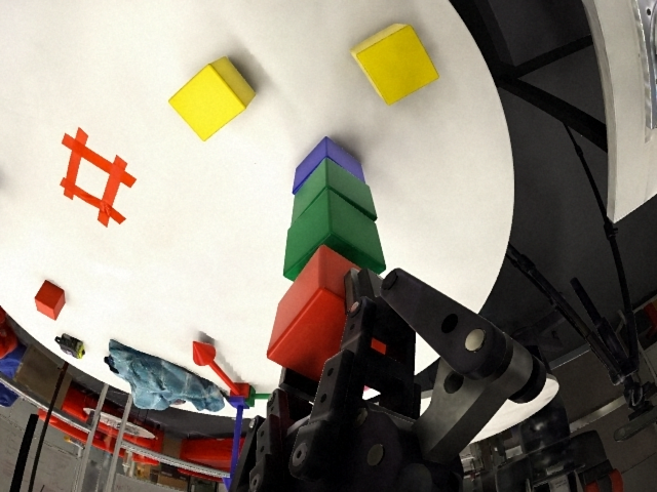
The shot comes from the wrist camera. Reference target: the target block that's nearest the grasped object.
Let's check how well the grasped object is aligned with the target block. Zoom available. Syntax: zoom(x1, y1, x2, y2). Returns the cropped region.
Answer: zoom(220, 150, 480, 410)
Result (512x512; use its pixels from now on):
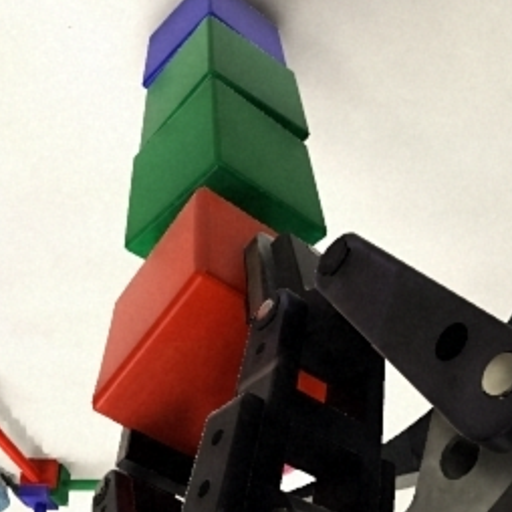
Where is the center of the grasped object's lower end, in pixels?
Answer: (221, 287)
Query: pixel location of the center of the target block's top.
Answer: (225, 243)
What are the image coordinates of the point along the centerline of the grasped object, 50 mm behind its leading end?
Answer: (225, 393)
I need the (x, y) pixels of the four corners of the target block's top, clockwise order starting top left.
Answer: (121, 250), (217, 160), (330, 236), (232, 308)
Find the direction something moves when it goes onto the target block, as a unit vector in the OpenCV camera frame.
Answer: [-0.03, -0.66, 0.75]
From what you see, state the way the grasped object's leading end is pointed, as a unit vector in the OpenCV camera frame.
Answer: [-0.01, -0.37, 0.93]
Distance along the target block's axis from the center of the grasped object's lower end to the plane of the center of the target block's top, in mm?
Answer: 18.7 mm
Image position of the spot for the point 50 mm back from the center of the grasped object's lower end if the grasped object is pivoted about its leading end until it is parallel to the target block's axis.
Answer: (228, 434)
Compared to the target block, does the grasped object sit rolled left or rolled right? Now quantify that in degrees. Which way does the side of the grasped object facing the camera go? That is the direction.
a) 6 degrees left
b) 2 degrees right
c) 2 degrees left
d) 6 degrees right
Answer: a
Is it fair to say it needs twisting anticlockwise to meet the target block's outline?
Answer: No
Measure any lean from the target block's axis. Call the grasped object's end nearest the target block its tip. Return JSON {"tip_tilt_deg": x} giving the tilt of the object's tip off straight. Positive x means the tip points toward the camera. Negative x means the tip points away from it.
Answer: {"tip_tilt_deg": -20}
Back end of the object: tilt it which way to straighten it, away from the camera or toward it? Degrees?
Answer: Away from the camera, 20°
